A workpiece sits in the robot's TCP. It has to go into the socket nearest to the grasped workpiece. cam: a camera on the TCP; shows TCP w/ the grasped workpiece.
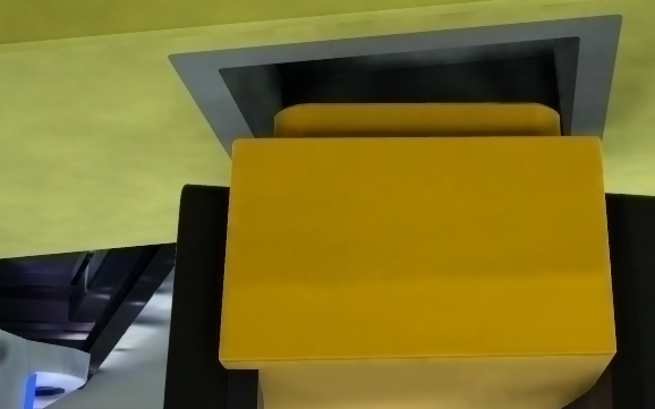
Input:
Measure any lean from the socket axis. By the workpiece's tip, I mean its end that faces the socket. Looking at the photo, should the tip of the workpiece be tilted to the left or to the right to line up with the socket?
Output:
To the left.
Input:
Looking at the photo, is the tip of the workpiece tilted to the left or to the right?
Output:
To the right.
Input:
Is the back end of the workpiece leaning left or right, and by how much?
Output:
Left, 3°
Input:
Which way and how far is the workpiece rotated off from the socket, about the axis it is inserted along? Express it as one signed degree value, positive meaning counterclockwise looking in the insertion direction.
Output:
-5°
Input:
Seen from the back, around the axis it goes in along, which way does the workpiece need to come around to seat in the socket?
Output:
Counterclockwise
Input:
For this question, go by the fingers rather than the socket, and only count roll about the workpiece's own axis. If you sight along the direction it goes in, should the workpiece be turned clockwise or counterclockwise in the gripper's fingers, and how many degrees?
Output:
Clockwise, 7 degrees
